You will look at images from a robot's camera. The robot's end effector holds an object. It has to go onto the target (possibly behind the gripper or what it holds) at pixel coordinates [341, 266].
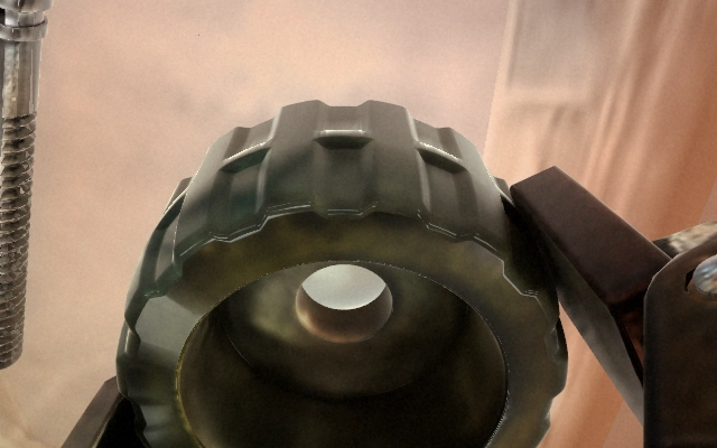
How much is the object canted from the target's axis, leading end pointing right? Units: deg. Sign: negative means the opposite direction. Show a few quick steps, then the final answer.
Leading end at x=344, y=270
20 mm back along its center line: x=343, y=349
If it were straight, that would be at x=353, y=349
The difference has a component of 9.2 px left
At about 7.1 px/mm, that's 9.2 / 7.1 = 1.3 mm
Its rear end leans asin(1.3 / 20) = 4° that way, so its leading end points right
Final answer: 4
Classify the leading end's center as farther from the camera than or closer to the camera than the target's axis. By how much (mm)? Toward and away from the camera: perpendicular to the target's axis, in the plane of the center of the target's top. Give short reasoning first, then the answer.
Leading end at x=344, y=270, target at x=341, y=266
Gap along the axis ≈ 1.9 mm
Pushed straight on, it lands at x=343, y=264
Its miss has a component of 1.6 px closer to the camera
Scale that way ≈ 4.86 px/mm
Offset = 1.6 / 4.86 = 0.3 mm
Final answer: Closer, 0.3 mm
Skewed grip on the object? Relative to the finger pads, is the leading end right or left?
Right
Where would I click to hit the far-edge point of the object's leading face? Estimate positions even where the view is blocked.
x=358, y=401
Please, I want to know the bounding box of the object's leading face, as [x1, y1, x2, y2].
[161, 96, 524, 401]
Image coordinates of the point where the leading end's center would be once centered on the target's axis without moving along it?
x=342, y=272
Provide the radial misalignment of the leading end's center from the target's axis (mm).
0.5 mm
